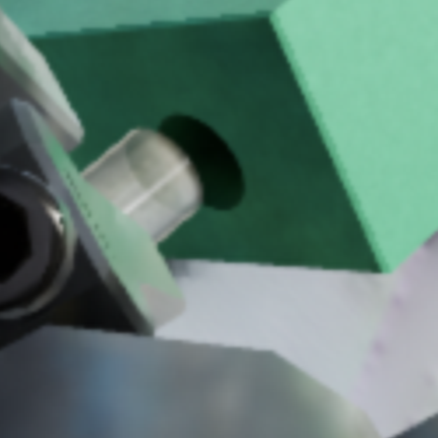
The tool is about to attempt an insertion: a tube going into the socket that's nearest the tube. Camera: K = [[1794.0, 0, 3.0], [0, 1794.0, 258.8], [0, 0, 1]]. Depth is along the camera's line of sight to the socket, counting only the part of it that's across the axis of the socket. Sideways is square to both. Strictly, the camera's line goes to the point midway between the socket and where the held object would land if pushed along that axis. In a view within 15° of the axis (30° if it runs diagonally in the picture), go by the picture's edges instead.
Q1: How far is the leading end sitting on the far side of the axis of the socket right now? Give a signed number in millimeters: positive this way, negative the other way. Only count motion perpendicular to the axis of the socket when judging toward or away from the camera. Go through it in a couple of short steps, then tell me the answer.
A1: Leading end at (163, 171), socket at (200, 162)
Gap along the axis ≈ 2.9 mm
Pushed straight in, it lands at (181, 156)
Its miss has a component of 11.0 px further from the camera
Scale that way ≈ 5.16 px/mm
Offset = 11.0 / 5.16 = 2.1 mm
Answer: 2.1
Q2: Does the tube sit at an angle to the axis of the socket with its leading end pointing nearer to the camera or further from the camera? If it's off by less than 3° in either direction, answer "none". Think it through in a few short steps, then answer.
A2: If it were straight, the tube would be seen about 58° from end-on
It's seen about 58° from end-on
Its back end leans 58 - 58 = 0°
Answer: none
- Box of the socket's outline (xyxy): [157, 113, 244, 210]
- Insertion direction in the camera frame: [0.70, -0.56, 0.44]
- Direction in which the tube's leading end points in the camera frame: [0.69, -0.57, 0.45]
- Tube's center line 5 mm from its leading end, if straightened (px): (131, 196)
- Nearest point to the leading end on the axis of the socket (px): (182, 177)
